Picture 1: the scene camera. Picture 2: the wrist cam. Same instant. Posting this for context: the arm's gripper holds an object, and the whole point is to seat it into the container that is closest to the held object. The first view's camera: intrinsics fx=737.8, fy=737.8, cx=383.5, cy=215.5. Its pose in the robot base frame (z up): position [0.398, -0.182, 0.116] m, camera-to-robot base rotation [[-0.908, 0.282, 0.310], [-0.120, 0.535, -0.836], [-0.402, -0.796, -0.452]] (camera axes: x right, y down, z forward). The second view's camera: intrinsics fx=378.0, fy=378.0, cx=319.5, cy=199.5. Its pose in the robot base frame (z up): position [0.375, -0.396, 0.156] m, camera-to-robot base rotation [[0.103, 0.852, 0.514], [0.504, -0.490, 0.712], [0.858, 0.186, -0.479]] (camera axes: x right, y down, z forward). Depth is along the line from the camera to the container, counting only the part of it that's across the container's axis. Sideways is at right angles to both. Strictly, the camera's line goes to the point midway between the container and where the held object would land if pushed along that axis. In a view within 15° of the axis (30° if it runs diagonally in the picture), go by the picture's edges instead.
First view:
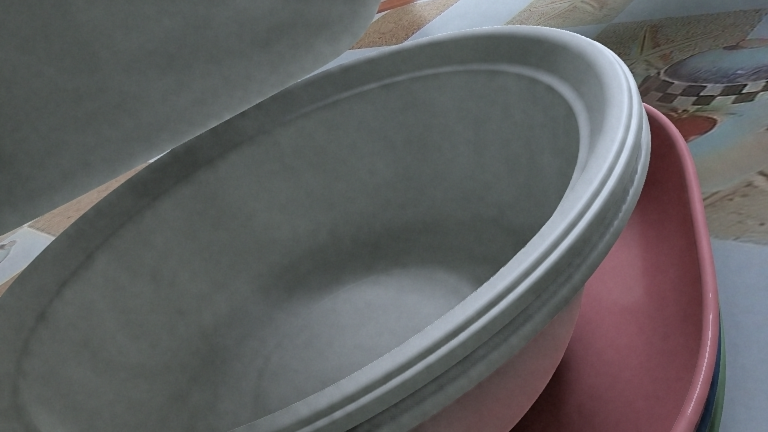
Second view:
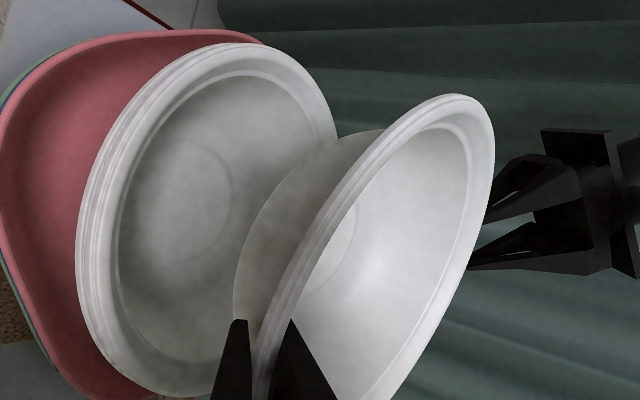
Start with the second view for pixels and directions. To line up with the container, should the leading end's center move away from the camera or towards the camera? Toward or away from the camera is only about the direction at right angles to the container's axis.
Towards
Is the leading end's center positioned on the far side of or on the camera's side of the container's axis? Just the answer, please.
Far side
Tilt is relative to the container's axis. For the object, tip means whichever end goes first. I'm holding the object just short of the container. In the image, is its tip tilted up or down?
Up
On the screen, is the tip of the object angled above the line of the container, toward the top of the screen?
Yes
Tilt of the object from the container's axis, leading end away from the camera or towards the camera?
Away
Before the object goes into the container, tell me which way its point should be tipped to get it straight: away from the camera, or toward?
Toward
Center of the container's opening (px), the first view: (276, 190)
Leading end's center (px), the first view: (172, 145)
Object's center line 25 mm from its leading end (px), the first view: (95, 16)
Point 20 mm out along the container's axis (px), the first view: (225, 101)
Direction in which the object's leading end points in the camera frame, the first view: [0.45, 0.86, 0.24]
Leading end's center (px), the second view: (314, 242)
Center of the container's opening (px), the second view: (263, 224)
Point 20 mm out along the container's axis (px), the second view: (304, 235)
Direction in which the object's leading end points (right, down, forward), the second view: [-0.74, -0.36, 0.56]
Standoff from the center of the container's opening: 18.4 mm
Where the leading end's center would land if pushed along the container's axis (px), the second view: (278, 232)
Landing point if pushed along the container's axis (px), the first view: (223, 226)
